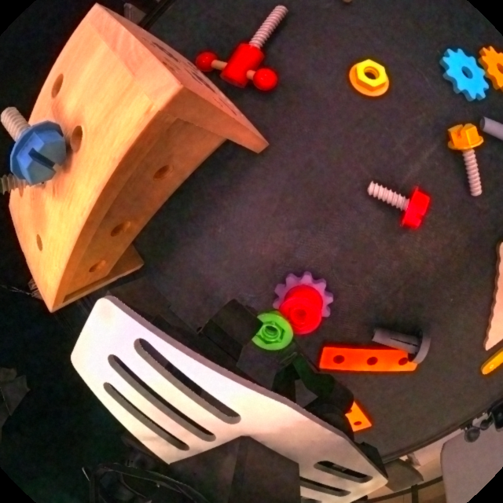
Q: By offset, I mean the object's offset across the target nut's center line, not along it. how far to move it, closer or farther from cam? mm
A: closer, 12.4 mm
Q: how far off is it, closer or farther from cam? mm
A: farther, 12.4 mm
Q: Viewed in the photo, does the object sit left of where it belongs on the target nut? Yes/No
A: Yes
